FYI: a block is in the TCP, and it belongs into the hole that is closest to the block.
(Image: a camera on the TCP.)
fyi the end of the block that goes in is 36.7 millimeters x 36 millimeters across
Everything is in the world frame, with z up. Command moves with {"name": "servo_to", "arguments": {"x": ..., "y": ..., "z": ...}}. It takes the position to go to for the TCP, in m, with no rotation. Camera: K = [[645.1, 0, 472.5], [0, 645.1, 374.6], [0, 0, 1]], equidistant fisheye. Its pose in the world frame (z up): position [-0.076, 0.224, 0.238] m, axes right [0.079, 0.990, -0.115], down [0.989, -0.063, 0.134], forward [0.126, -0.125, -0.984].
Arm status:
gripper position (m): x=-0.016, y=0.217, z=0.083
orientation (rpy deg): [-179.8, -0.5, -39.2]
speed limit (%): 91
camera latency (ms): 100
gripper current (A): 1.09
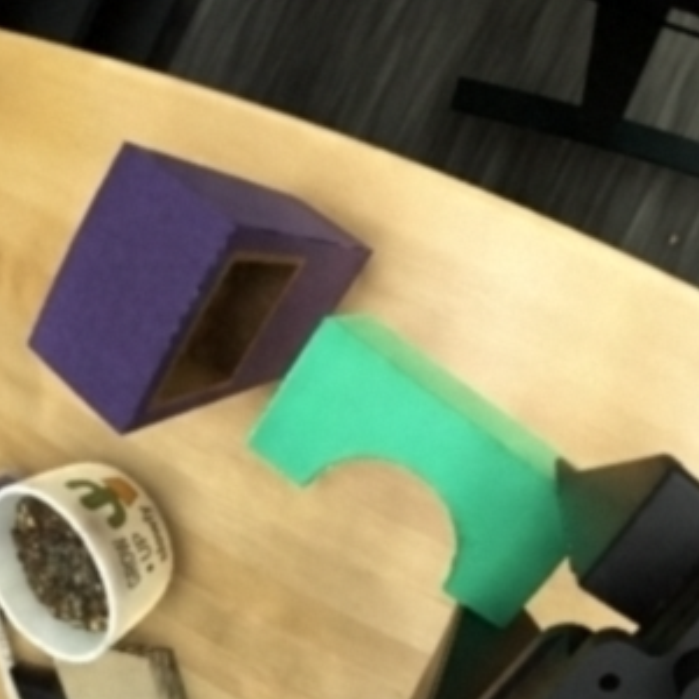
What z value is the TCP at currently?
0.083 m
